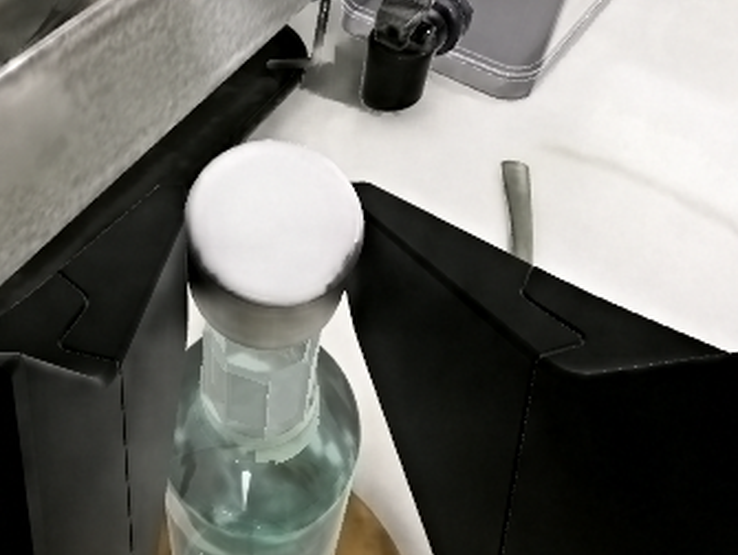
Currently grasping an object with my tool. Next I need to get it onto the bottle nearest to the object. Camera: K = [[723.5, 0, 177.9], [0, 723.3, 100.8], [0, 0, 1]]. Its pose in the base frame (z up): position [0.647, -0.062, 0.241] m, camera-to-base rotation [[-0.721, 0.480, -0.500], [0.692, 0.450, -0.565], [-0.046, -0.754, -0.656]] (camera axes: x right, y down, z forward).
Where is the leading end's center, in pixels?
(264, 271)
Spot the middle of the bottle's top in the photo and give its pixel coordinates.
(262, 328)
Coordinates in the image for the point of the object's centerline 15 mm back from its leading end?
(270, 233)
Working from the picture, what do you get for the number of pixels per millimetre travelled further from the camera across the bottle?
5.9
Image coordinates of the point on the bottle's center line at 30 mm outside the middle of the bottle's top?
(269, 196)
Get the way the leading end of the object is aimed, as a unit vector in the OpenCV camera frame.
[0.05, 0.53, 0.85]
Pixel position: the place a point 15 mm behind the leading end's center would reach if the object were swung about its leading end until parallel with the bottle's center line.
(268, 205)
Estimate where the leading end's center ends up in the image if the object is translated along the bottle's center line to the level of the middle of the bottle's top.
(263, 302)
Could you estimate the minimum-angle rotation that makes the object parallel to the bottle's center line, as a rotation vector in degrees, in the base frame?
[12, -12, 0]
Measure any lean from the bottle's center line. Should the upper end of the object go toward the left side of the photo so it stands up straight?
Yes
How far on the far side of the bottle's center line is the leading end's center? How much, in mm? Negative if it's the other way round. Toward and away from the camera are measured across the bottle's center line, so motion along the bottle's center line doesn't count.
4.6
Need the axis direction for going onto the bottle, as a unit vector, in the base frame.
[0.00, 0.00, -1.00]
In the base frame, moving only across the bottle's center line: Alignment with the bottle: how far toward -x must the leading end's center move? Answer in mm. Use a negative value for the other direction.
-3.6
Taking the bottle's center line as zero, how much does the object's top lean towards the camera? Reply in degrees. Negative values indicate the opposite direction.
17
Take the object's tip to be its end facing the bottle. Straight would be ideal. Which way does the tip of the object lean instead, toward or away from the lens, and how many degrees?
Away from the lens, 17°
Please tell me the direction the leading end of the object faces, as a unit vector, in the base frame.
[-0.20, -0.21, -0.96]
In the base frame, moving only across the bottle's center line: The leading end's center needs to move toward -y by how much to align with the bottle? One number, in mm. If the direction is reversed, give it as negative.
-2.9
